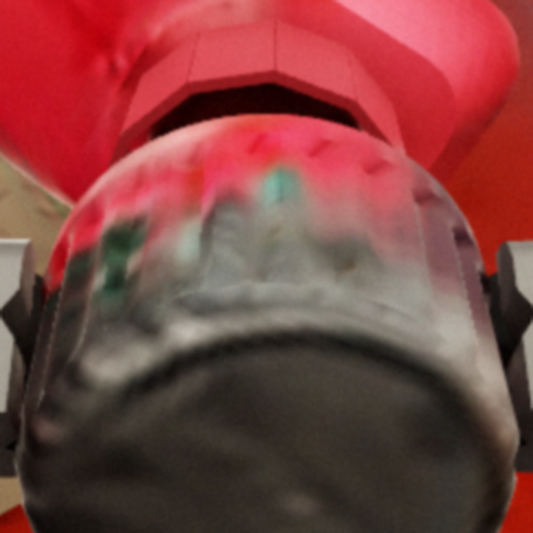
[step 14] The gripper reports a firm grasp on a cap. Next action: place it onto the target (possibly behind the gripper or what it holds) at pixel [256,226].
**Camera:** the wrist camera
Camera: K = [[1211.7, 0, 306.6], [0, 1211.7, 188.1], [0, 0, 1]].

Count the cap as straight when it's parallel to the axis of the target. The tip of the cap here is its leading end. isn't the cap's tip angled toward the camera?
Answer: yes
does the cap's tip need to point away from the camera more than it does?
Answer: yes
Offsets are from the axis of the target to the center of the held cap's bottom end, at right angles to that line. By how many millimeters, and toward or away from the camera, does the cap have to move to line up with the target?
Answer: 0.7 mm away from the camera.
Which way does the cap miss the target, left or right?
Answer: right
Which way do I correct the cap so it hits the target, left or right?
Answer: left
